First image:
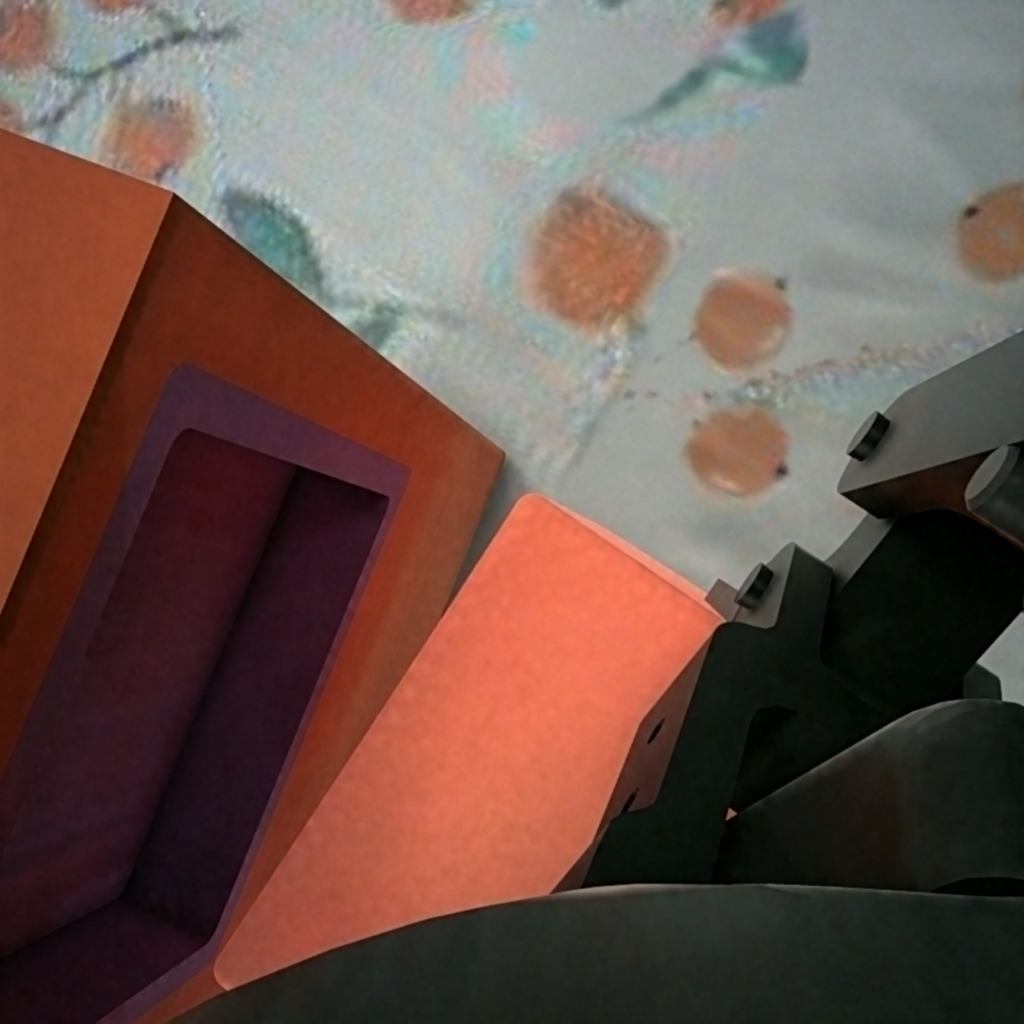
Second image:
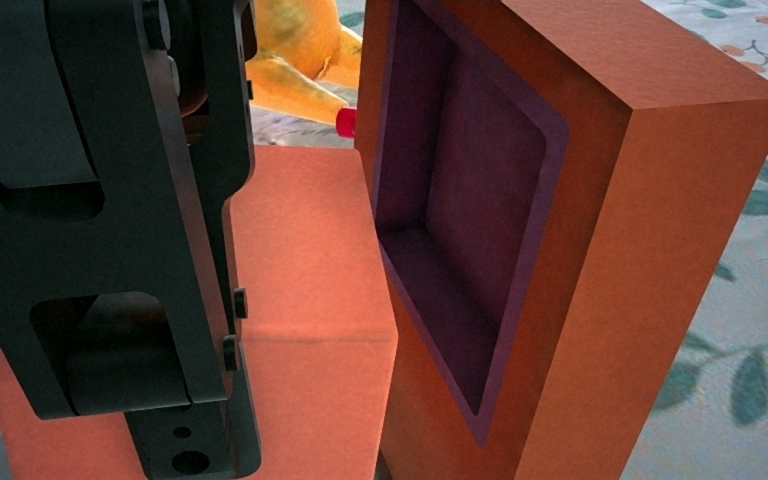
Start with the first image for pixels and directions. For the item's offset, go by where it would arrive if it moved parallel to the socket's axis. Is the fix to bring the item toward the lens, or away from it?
Toward the lens, 29.5 mm.
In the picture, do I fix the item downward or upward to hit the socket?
Fix it downward in the picture.
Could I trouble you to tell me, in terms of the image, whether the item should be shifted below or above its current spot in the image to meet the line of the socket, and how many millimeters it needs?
Below, 18.4 mm
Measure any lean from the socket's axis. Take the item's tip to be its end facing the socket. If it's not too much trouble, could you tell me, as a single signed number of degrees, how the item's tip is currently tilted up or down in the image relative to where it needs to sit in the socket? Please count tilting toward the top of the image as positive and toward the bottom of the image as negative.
+12°
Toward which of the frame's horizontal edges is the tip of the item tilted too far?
Toward the top edge
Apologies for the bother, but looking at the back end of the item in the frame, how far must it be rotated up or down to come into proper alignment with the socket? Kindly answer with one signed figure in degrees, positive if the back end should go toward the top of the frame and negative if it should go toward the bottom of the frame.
+12°
